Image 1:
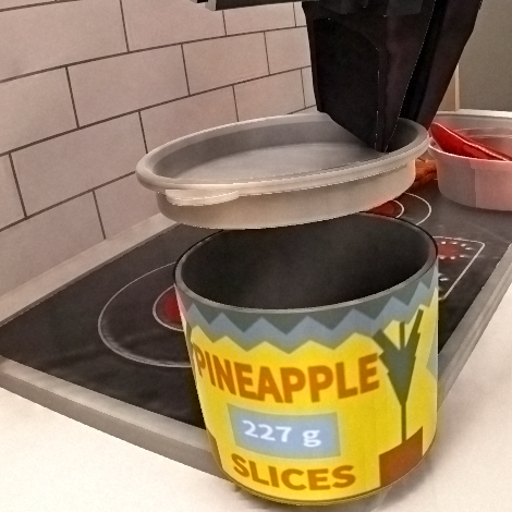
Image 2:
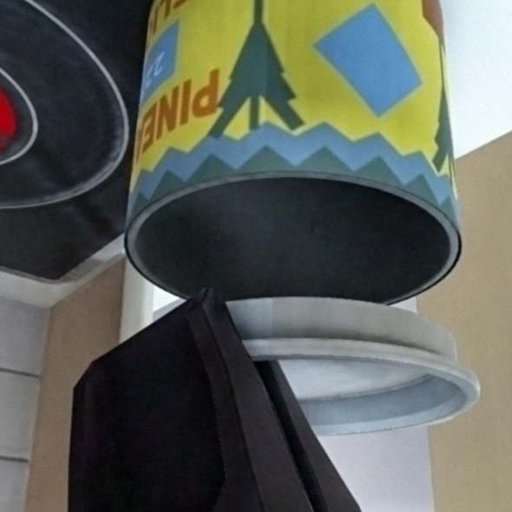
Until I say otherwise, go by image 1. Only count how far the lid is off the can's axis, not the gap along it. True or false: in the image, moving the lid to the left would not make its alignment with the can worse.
False
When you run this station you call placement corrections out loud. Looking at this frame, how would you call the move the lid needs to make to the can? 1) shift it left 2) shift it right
2
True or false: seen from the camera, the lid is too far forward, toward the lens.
True
